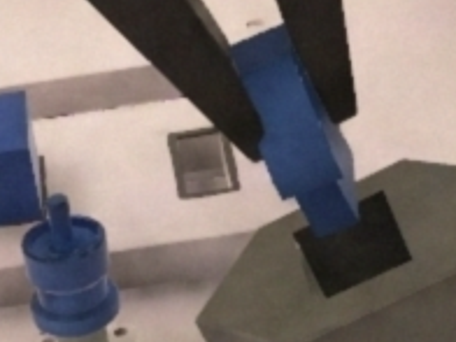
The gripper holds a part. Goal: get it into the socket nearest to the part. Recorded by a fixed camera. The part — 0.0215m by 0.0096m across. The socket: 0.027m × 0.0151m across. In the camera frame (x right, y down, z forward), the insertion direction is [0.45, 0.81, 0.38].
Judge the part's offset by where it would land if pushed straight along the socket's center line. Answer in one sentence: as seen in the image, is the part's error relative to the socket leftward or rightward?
Its error is rightward.
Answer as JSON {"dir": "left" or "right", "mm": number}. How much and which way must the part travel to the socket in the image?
{"dir": "left", "mm": 1}
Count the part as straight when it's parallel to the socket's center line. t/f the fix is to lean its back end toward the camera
false
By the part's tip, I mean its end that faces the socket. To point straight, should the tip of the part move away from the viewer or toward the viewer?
toward
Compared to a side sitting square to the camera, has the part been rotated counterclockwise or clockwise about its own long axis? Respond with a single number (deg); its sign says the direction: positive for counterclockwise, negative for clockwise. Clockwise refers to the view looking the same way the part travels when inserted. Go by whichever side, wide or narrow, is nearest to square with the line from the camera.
-12
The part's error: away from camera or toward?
Away from the camera.
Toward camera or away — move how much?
5 mm toward the camera.
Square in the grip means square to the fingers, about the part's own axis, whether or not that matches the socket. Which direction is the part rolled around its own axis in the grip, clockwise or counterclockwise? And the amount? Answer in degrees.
clockwise, 10 degrees
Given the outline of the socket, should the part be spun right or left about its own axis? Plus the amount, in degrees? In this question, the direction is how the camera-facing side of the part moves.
right, 10 degrees
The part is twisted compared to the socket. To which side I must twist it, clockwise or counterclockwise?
Counterclockwise
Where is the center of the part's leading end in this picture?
(335, 194)
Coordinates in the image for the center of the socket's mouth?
(349, 245)
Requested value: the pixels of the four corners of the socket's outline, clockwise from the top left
(292, 232), (382, 189), (413, 259), (313, 306)
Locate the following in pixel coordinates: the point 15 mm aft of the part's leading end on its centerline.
(293, 114)
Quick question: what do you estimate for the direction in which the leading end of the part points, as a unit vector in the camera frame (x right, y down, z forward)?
[0.45, 0.72, 0.52]
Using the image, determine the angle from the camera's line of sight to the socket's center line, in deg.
66 degrees
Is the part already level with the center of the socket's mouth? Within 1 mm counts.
no
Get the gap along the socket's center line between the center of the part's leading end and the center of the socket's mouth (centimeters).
0.6 cm
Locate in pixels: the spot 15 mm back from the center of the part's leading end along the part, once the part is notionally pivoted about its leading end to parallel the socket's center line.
(291, 107)
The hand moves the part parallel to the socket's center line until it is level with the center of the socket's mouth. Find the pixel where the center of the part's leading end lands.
(351, 228)
